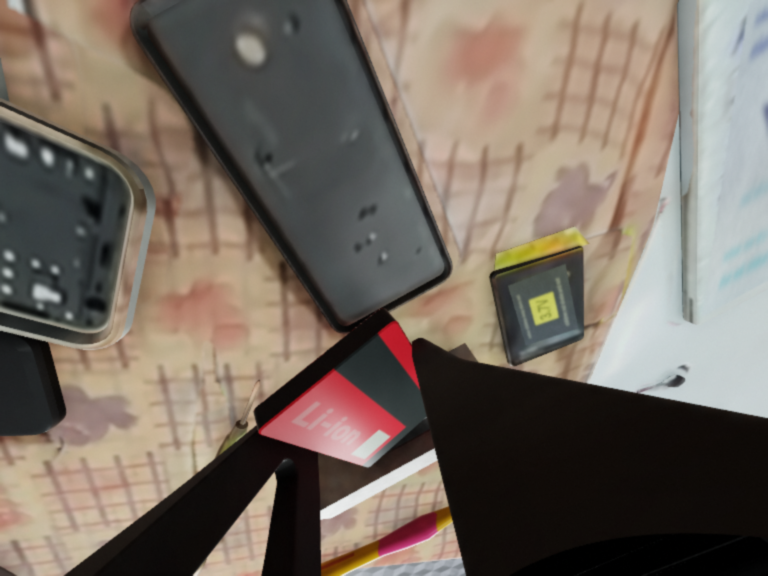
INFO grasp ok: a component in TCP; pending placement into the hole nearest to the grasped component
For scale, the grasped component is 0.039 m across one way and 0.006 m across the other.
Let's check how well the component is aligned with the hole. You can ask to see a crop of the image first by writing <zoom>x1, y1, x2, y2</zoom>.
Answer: <zoom>280, 346, 510, 576</zoom>
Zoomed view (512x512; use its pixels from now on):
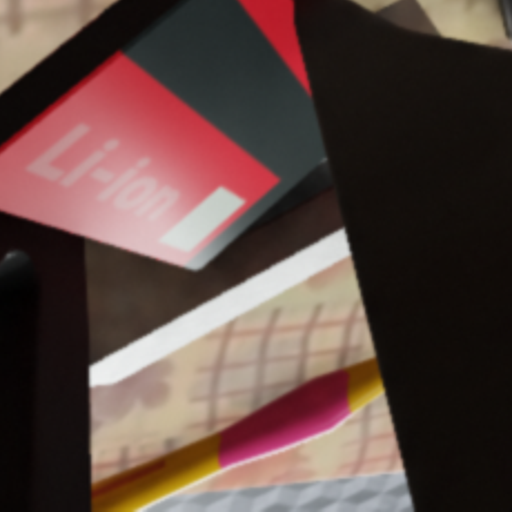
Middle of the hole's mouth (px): (298, 177)
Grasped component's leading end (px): (274, 180)
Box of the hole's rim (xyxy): [197, 106, 405, 251]
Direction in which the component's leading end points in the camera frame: [0.34, 0.59, 0.74]
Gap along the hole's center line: 0.78 cm
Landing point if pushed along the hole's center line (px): (285, 188)
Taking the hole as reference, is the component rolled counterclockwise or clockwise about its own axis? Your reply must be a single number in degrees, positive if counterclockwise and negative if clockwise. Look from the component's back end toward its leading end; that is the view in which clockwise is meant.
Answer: 12
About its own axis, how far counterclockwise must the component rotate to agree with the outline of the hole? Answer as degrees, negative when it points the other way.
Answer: -12
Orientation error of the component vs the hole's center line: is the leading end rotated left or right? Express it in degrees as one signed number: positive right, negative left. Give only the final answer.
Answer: 1
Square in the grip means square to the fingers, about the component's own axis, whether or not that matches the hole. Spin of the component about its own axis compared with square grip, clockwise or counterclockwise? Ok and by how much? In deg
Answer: Counterclockwise, 17°
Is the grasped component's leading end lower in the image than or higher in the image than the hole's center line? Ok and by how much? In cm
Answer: Lower, 0.17 cm
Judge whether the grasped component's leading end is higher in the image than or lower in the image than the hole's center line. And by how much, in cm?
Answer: Lower, 0.17 cm
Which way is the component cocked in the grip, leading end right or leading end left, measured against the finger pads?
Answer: Left
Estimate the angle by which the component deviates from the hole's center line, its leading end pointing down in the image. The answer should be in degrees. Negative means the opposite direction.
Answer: 2
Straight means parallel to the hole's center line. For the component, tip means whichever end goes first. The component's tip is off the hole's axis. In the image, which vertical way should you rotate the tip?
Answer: Up
